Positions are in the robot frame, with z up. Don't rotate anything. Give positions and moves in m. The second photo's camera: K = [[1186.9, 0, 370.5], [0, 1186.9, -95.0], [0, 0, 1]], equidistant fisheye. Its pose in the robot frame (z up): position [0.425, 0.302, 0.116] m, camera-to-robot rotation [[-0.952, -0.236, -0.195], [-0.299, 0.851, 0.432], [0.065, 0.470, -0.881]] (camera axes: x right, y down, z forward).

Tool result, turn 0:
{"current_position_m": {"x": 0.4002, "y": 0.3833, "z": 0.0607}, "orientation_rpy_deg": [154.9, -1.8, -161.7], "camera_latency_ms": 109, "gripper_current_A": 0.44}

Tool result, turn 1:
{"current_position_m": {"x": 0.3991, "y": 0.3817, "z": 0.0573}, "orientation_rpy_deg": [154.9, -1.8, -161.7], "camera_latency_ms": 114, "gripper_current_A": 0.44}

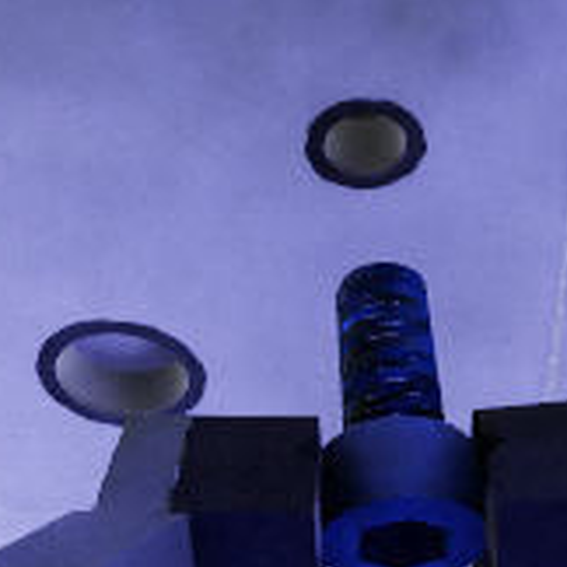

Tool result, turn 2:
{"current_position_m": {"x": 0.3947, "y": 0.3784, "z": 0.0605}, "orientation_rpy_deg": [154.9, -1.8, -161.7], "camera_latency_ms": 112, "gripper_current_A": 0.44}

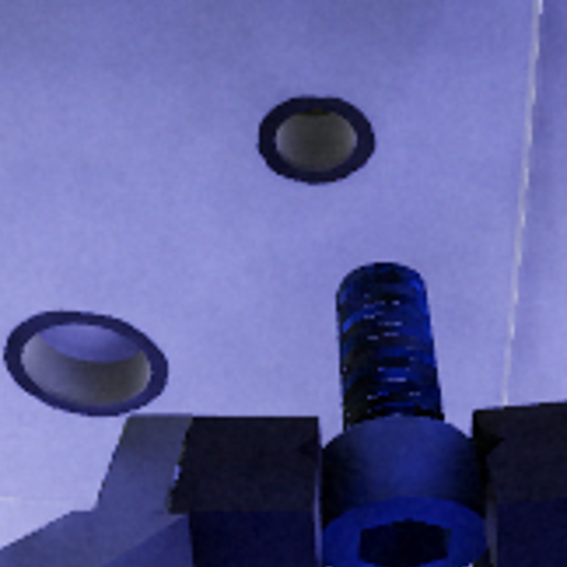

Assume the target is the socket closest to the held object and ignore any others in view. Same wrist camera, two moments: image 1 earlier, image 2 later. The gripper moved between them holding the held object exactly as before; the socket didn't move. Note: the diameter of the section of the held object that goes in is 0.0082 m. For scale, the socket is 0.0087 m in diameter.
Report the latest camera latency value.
112 ms
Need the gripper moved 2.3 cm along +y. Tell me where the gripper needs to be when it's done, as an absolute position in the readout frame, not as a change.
{"x": 0.3947, "y": 0.4014, "z": 0.0605}
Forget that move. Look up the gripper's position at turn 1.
{"x": 0.3991, "y": 0.3817, "z": 0.0573}
